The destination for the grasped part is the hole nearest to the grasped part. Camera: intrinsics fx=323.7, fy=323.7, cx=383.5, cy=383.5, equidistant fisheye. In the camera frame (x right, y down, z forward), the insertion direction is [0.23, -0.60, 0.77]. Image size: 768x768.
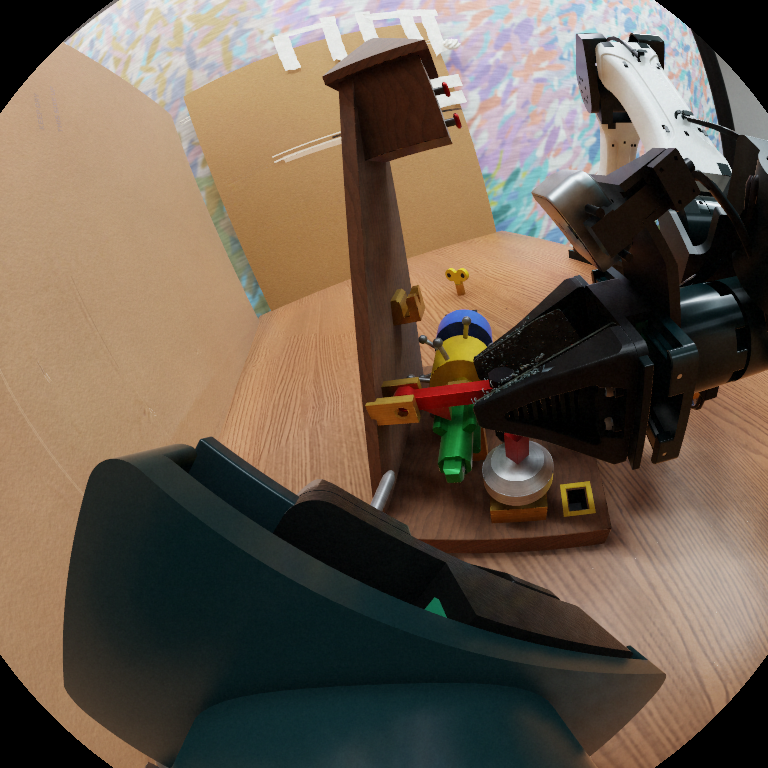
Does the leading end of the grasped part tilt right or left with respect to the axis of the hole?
Right

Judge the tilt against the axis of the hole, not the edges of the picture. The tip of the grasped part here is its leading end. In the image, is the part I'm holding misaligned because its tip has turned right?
Yes

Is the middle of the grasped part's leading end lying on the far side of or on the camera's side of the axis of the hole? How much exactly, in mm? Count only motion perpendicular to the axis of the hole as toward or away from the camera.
Far side, 1.1 mm

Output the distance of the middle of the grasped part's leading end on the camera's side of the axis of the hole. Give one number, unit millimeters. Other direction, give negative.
-1.1

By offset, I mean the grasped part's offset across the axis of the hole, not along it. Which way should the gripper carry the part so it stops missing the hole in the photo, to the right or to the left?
It should carry it to the left.

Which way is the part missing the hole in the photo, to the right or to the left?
It's missing it to the right.

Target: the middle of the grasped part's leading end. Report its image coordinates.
[391, 471]

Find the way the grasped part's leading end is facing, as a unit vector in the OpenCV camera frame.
[0.33, -0.57, 0.75]

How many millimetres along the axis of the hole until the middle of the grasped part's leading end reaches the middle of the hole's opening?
39.6 mm

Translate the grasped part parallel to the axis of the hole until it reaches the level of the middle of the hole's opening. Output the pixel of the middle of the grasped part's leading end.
[406, 416]

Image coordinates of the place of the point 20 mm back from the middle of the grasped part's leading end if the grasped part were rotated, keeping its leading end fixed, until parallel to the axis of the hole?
[381, 507]

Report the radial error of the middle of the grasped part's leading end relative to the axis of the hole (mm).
3.0 mm
